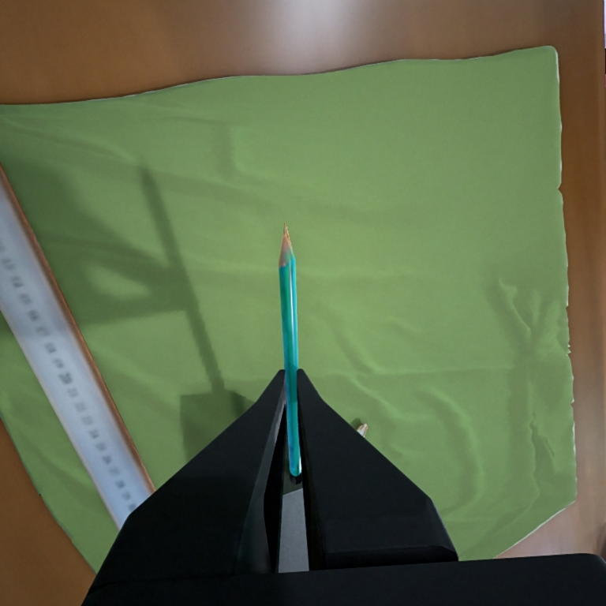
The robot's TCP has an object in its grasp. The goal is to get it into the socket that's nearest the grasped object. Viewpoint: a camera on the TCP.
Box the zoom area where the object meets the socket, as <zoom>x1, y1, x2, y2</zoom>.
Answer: <zoom>230, 400, 330, 500</zoom>
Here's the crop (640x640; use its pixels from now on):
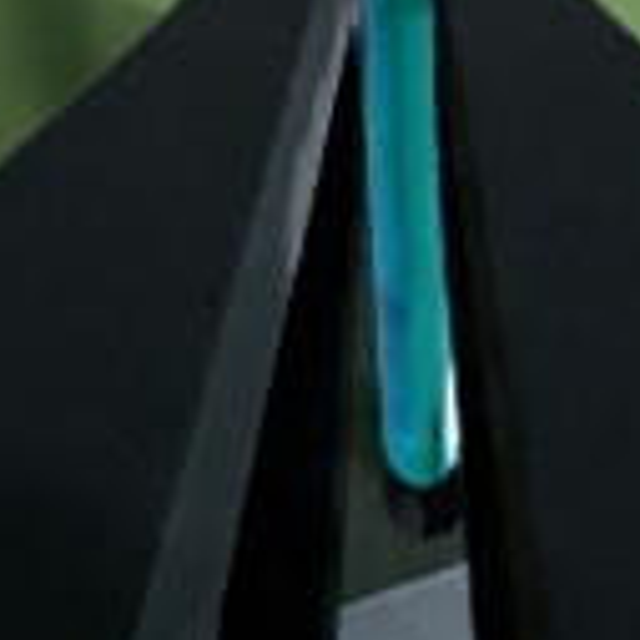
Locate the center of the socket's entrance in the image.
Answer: (424, 494)
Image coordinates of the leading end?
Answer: (420, 448)
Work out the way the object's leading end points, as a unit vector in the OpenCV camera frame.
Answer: [0.02, 0.93, 0.36]
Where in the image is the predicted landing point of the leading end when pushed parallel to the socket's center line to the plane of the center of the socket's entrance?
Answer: (421, 476)
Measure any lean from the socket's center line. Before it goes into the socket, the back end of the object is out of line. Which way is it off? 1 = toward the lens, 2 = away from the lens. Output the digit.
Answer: 1
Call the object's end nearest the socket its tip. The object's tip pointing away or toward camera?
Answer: away
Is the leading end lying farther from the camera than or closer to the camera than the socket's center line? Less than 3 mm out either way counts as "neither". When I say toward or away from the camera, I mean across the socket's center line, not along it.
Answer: neither
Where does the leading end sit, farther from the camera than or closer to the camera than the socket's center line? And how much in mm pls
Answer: 1.8 mm farther
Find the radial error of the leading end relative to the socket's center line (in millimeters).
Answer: 1.8
